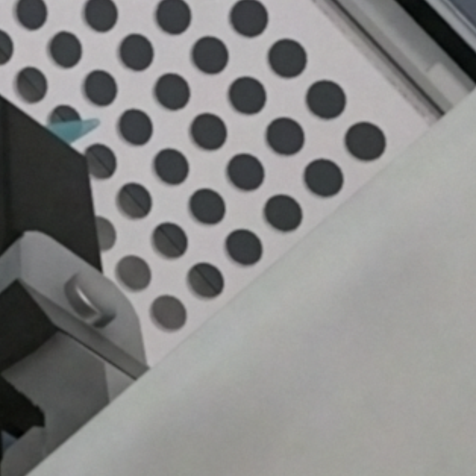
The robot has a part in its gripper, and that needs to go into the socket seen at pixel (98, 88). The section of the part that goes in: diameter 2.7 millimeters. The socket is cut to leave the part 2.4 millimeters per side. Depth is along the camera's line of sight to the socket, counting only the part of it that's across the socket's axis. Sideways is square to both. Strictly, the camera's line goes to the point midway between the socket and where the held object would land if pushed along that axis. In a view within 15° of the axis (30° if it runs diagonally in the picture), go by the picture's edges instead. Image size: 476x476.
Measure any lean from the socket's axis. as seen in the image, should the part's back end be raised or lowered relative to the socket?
it should be lowered.
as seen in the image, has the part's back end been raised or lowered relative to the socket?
it's been raised.
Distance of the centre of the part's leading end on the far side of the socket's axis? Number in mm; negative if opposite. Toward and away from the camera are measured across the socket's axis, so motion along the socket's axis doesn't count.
-4.7
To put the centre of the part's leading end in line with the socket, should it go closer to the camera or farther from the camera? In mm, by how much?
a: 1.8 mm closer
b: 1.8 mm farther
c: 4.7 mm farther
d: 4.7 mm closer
c
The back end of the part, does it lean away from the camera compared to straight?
No
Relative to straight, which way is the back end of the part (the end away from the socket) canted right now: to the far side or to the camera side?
Camera side
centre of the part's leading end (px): [96, 122]
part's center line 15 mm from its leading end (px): [68, 132]
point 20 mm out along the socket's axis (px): [61, 103]
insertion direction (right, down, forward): [0.39, -0.14, 0.91]
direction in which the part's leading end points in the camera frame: [0.37, -0.10, 0.92]
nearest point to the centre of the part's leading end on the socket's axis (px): [62, 103]
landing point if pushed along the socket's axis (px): [130, 106]
